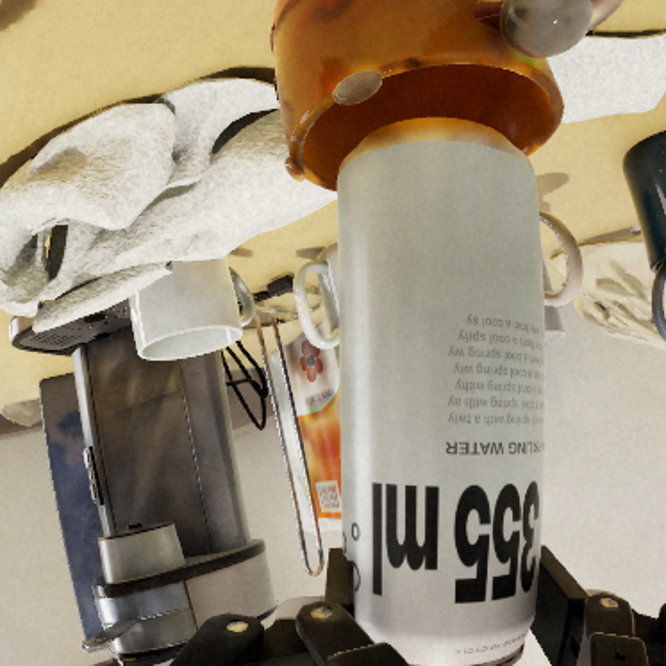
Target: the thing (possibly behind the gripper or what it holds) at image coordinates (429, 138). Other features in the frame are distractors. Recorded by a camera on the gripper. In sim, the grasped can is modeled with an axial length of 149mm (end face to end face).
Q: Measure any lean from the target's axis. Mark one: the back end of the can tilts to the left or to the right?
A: left
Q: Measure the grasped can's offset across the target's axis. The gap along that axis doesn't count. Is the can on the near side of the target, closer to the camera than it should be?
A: Yes
